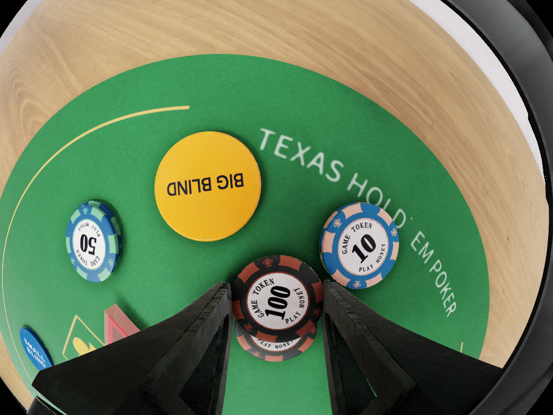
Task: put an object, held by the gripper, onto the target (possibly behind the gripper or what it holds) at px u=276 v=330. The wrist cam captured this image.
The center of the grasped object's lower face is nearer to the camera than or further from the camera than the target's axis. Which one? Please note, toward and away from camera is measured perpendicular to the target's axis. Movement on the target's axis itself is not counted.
Nearer
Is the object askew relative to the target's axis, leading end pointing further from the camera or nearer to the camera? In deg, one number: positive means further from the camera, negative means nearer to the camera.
+6
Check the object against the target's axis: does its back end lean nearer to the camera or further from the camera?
Nearer
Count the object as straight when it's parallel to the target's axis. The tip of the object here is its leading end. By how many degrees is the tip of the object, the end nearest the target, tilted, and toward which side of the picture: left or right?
4° to the right
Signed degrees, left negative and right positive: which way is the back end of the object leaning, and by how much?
-4°
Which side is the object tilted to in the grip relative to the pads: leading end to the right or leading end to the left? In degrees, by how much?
Unclear from this view: somewhere between 21 degrees left and 10 degrees right. I'd look again from closer, or from another side.
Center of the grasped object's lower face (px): (277, 300)
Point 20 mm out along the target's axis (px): (280, 354)
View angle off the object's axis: 17 degrees
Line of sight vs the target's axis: 30 degrees
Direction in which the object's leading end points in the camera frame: [0.00, 0.11, 0.99]
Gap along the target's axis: 3.8 mm
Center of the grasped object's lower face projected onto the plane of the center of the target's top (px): (277, 296)
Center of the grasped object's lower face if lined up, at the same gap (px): (277, 334)
